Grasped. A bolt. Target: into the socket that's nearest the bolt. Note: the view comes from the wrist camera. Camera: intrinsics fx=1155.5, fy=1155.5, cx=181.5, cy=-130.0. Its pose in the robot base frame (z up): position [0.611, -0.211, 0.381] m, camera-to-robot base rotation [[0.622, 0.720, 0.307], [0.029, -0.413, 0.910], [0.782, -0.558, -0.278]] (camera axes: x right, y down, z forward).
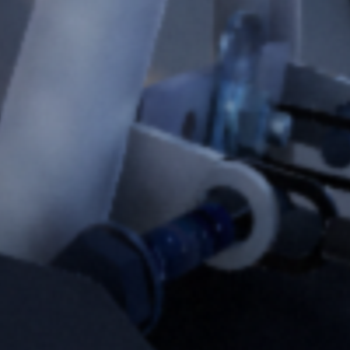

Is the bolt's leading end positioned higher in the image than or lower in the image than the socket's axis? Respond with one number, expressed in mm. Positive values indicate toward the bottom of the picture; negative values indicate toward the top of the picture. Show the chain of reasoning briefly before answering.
Leading end at [213, 226], socket at [224, 217]
Gap along the axis ≈ 3.4 mm
Pushed straight in, it lands at [223, 219]
Its miss has a component of 1.6 px toward the bottom of the picture
Scale that way ≈ 8.69 px/mm
Offset = 1.6 / 8.69 = 0.2 mm
Answer: 0.2
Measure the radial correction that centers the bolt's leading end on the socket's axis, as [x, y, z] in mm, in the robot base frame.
[-0.1, 0.1, 0.2]
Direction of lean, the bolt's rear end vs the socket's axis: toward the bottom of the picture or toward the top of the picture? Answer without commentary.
down
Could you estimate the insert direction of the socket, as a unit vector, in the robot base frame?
[0.53, 0.85, -0.02]
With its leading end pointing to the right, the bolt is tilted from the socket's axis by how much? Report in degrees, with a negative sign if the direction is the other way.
17
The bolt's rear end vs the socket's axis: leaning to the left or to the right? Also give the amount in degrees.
17° left
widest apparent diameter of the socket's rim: 64 px
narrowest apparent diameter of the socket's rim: 57 px
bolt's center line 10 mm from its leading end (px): [159, 255]
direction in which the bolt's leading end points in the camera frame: [0.60, -0.07, 0.80]
